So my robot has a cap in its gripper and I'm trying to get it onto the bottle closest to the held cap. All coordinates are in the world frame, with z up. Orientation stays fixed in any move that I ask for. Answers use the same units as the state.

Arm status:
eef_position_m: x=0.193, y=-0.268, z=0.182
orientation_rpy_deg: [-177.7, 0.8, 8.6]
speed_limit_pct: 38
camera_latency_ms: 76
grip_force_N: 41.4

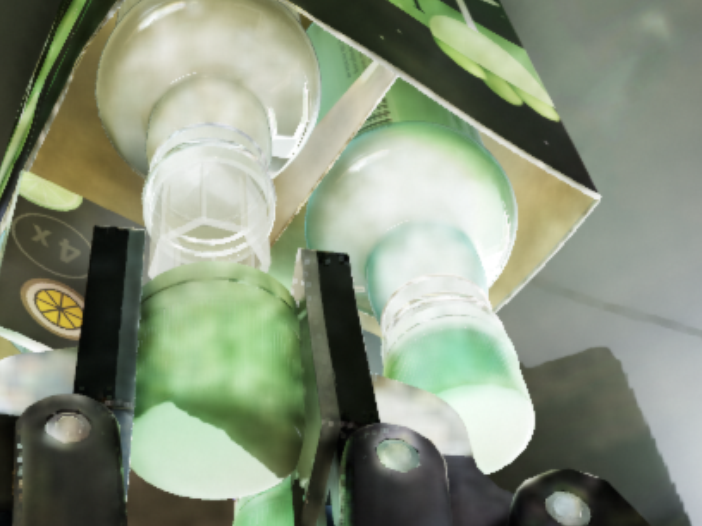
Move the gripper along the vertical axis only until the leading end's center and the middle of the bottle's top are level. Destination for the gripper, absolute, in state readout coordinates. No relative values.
x=0.193, y=-0.268, z=0.155
